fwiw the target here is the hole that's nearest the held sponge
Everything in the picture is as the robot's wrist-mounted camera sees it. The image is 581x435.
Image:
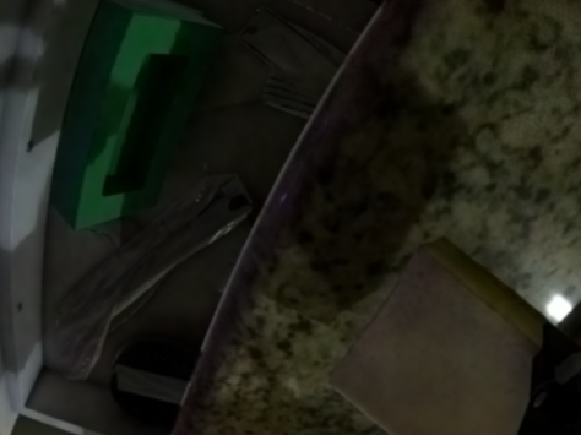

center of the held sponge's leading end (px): [378, 312]
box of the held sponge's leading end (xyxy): [325, 231, 440, 383]
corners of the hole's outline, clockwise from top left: [144, 51], [191, 56], [143, 188], [100, 199]
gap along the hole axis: 144 mm
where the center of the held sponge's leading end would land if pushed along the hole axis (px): [138, 120]
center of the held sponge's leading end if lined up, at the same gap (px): [376, 316]
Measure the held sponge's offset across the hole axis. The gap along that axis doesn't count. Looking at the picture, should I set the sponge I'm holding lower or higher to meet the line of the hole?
lower
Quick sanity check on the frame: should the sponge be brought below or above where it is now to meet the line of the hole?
Below
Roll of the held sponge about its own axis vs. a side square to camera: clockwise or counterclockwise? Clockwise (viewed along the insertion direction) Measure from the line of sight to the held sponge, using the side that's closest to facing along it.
counterclockwise
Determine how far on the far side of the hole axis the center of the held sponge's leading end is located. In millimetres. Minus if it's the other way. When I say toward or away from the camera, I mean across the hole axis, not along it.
-5
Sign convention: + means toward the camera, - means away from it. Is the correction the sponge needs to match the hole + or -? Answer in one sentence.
The correction is -.
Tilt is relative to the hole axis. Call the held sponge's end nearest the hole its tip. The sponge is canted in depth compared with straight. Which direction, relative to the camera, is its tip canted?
Away from the camera
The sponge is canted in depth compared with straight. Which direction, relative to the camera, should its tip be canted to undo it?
Toward the camera
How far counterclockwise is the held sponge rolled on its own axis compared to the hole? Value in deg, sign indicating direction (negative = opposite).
4
